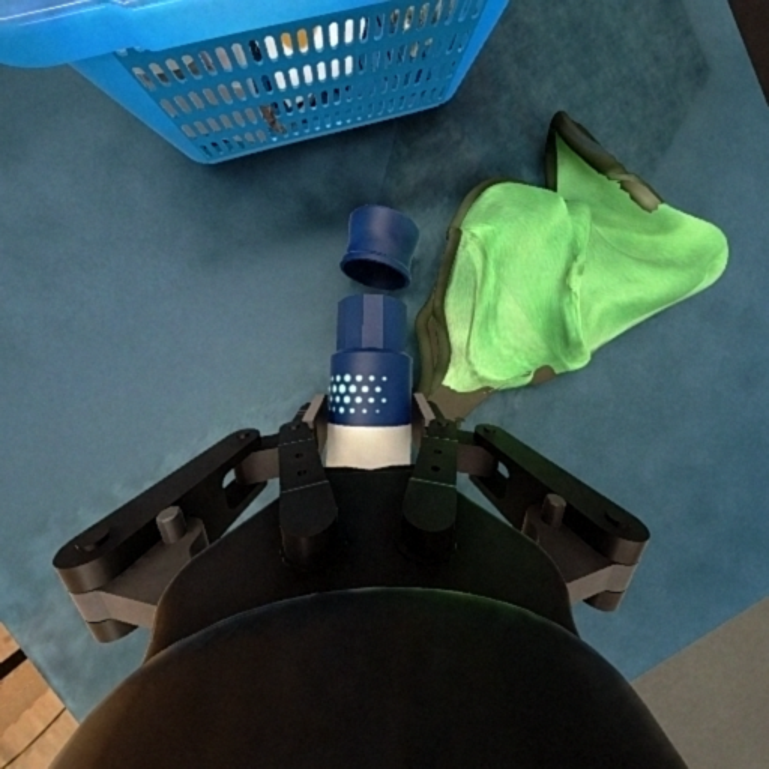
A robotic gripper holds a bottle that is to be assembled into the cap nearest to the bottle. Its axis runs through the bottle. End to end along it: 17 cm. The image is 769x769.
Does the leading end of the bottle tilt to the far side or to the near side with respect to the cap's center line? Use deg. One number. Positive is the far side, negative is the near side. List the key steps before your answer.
If it were straight, the bottle would be seen about 75° from end-on
It's seen about 71° from end-on
Its back end leans 75 - 71 = 4° to the near side, so its leading end points to the far side
=> 4
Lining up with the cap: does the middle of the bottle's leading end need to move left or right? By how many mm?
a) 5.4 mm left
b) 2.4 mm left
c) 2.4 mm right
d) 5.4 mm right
b
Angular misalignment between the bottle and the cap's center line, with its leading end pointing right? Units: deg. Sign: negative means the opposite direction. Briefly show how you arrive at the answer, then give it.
Leading end at (372, 306)
50 mm back along its center line: (370, 389)
If it were straight, that would be at (354, 387)
The difference has a component of 15.6 px right
At about 1.66 px/mm, that's 15.6 / 1.66 = 9.4 mm
Its back end leans asin(9.4 / 50) = 11° that way, so its leading end points left
=> -11
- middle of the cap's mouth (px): (375, 276)
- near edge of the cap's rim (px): (377, 262)
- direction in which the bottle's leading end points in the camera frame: [0.02, -1.00, 0.04]
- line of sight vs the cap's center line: 69°
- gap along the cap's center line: 24.8 mm
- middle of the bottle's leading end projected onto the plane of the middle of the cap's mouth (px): (381, 266)
